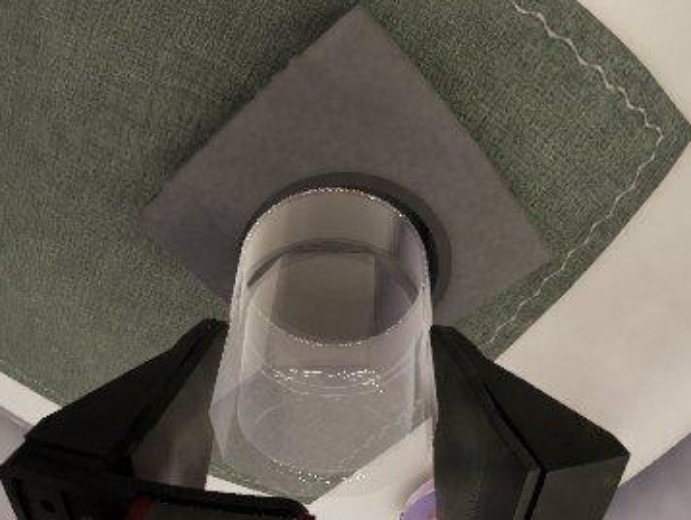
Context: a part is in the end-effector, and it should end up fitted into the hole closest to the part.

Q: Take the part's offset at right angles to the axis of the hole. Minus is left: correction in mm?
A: 4.9 mm
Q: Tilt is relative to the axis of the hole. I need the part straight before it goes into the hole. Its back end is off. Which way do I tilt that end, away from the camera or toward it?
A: Away from the camera.
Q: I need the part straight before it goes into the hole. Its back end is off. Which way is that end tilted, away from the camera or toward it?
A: Toward the camera.
